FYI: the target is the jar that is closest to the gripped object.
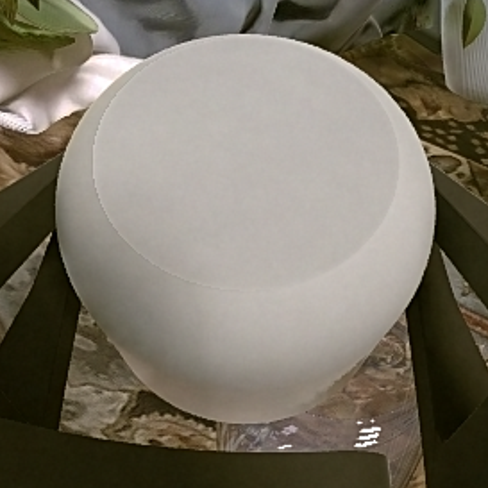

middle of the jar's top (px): (343, 338)
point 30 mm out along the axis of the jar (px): (359, 262)
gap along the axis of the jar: 18.0 mm
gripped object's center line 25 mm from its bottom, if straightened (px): (247, 215)

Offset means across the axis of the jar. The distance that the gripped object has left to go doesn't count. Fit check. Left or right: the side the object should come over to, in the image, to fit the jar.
Right

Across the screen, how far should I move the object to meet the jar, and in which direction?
27.6 mm to the right
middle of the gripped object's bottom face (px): (244, 290)
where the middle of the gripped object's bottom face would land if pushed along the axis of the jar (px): (242, 333)

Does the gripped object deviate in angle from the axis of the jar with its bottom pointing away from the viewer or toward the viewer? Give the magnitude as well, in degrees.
away, 25 degrees
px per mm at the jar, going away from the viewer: 2.6

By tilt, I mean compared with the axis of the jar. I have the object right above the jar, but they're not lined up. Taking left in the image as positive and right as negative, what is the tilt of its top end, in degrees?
-3°

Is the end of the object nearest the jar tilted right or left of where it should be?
left
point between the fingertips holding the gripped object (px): (247, 169)
